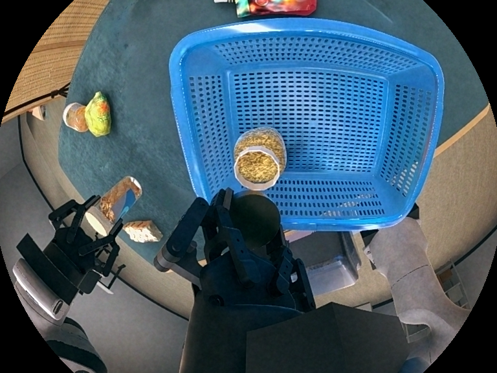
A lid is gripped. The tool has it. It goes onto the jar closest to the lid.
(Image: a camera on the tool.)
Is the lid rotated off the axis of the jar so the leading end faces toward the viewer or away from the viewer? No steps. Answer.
away
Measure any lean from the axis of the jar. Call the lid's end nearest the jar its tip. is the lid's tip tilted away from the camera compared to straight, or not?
yes
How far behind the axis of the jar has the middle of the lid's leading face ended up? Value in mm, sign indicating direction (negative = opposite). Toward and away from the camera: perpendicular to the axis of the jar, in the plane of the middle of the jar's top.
30.3
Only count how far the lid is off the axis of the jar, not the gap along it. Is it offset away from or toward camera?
Away
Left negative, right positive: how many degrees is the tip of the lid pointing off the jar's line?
-16°
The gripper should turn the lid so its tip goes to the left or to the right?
So the tip goes to the right.
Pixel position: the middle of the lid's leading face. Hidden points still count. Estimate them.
(247, 217)
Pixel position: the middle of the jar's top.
(256, 171)
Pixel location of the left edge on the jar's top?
(233, 165)
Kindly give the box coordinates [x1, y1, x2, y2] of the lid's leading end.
[218, 189, 275, 242]
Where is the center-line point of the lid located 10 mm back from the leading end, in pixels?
(249, 221)
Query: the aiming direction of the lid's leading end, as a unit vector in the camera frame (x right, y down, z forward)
[-0.18, -0.26, 0.95]
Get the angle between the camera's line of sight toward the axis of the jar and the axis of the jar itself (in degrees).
29
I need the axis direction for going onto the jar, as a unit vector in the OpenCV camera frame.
[0.16, -0.54, 0.83]
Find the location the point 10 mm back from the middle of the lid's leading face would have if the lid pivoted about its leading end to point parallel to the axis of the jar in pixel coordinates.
(246, 224)
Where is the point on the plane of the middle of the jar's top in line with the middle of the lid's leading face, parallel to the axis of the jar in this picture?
(254, 191)
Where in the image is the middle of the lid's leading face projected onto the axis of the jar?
(249, 195)
